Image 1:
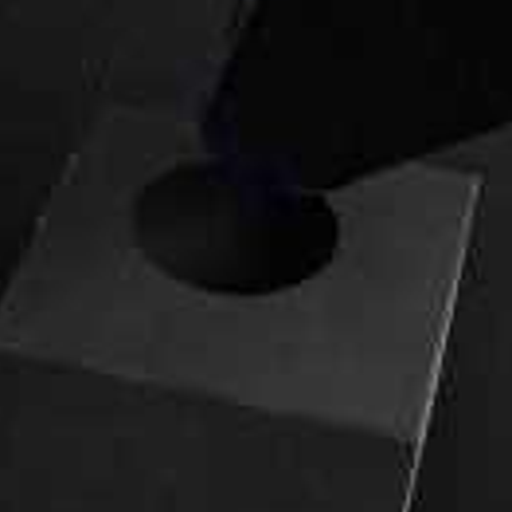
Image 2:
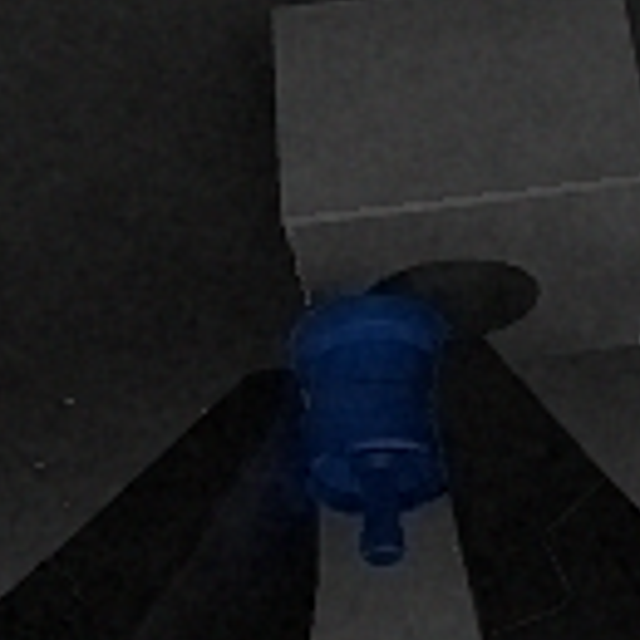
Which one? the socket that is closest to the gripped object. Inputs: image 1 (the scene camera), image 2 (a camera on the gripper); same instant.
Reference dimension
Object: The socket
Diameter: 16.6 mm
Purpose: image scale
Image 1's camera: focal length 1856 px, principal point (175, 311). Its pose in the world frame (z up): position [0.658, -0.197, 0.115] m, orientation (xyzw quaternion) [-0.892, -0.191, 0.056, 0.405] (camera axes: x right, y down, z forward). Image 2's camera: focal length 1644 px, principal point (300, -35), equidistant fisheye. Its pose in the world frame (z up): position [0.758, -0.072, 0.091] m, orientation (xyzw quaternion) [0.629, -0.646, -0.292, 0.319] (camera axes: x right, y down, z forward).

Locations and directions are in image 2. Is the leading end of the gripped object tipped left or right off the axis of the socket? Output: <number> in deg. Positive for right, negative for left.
0
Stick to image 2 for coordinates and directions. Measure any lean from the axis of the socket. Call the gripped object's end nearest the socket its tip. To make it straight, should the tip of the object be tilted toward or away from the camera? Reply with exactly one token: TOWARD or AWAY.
TOWARD
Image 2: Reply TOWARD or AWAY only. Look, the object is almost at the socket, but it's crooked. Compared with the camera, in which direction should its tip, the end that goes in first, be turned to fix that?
TOWARD
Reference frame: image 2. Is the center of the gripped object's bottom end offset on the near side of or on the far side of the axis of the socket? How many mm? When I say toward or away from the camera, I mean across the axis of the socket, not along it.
Near side, 2 mm
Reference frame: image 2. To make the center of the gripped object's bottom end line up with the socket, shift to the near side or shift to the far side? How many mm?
Far side, 2 mm
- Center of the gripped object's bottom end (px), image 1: (284, 139)
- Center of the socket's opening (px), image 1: (234, 225)
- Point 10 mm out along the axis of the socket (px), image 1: (244, 121)
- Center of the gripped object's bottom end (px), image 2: (369, 336)
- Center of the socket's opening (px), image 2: (450, 302)
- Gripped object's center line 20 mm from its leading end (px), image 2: (382, 534)
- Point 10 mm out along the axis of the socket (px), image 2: (460, 400)
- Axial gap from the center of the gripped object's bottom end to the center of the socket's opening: 4 mm
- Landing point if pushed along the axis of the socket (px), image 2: (367, 301)
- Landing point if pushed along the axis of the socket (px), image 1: (280, 175)
